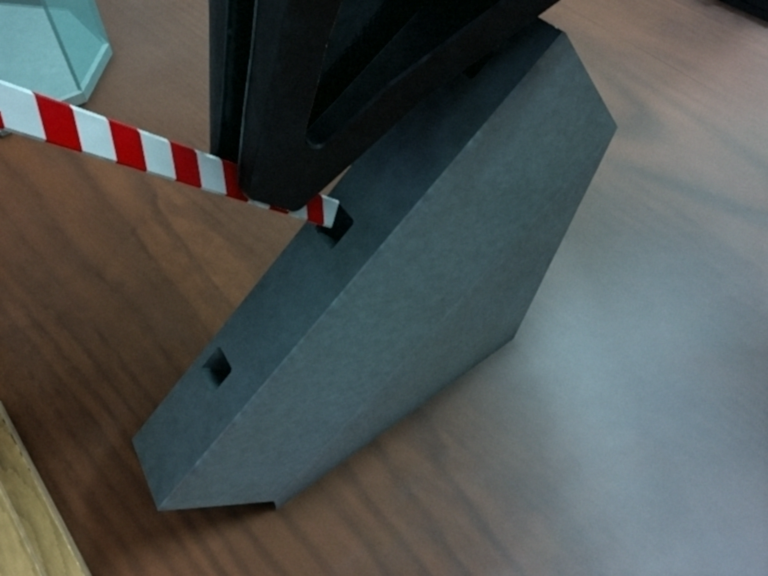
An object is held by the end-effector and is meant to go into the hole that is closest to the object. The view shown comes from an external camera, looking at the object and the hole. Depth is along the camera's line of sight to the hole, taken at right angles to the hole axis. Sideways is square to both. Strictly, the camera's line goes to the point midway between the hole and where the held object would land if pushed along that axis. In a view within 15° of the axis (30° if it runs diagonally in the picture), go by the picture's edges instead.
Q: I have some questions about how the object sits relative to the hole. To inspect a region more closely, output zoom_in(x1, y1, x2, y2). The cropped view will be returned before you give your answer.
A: zoom_in(290, 170, 390, 270)
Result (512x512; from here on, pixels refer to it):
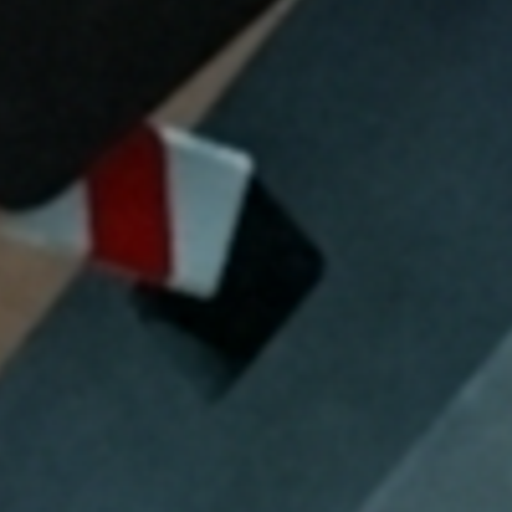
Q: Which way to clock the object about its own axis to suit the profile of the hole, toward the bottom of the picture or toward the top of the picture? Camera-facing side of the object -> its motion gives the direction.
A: Down
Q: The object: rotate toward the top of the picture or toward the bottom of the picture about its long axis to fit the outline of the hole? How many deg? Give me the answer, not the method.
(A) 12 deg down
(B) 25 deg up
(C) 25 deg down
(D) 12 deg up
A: C
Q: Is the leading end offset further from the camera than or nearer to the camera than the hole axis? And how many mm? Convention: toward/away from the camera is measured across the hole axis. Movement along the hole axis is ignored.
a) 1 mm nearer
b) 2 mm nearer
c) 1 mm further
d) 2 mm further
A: b
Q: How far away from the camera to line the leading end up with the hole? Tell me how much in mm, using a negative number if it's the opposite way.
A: 2
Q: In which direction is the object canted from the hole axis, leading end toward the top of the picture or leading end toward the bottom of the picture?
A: Up
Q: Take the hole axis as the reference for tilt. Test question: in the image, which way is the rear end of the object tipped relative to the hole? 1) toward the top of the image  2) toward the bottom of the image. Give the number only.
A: 2
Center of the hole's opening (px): (224, 282)
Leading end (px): (190, 216)
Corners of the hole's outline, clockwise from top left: (237, 154), (333, 265), (211, 413), (121, 298)
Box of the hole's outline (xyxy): [121, 154, 333, 413]
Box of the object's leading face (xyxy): [123, 135, 259, 300]
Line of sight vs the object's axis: 46 deg
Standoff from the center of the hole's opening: 6 mm
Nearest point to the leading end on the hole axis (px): (143, 242)
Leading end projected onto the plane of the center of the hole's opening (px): (271, 258)
